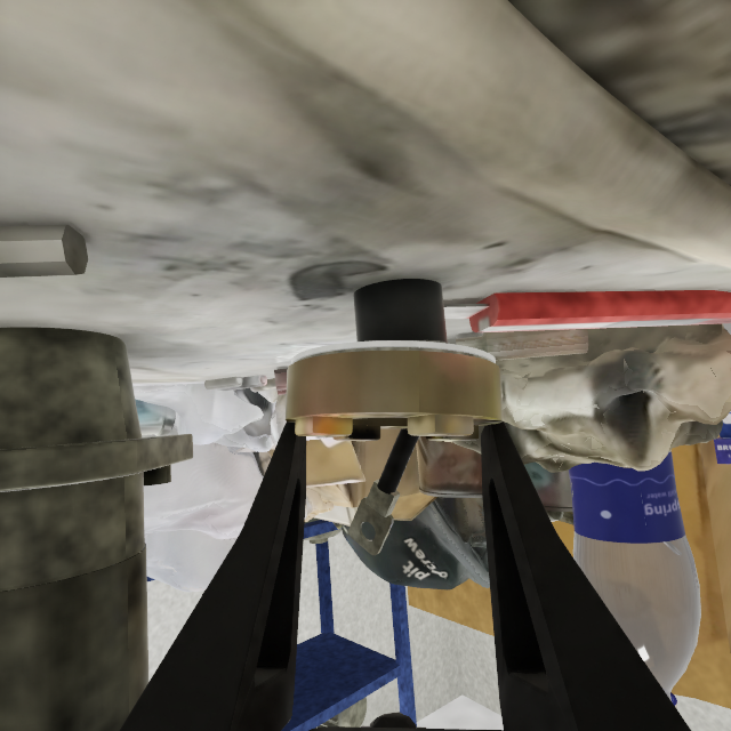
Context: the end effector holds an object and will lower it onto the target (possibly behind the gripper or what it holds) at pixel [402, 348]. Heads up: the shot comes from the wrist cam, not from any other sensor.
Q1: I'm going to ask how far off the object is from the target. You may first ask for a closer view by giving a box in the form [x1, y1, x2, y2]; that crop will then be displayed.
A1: [170, 240, 570, 640]
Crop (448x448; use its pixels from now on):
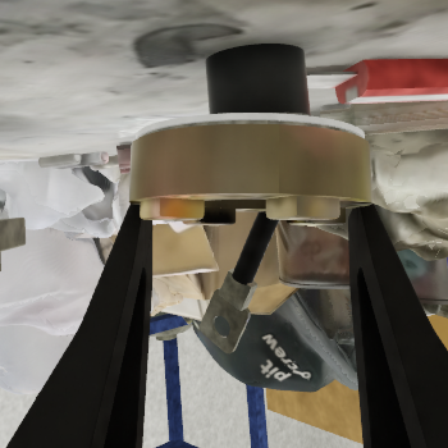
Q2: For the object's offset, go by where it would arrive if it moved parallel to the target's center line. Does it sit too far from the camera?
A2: No.
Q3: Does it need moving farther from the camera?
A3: Yes.
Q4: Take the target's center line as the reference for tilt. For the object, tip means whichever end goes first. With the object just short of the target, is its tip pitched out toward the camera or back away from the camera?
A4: Back away from the camera
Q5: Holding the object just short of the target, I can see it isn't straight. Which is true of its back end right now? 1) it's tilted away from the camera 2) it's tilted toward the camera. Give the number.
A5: 2
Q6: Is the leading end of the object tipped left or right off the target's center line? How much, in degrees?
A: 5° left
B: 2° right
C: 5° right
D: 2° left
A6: C
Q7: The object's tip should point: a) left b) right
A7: a
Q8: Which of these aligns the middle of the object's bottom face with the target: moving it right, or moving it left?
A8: right
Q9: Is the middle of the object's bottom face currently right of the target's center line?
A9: no
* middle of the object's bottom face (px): [249, 139]
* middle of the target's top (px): [260, 121]
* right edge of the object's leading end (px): [362, 139]
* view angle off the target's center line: 82°
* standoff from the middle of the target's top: 6.0 mm
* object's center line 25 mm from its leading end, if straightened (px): [258, 248]
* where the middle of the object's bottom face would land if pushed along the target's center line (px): [246, 114]
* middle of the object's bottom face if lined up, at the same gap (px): [262, 144]
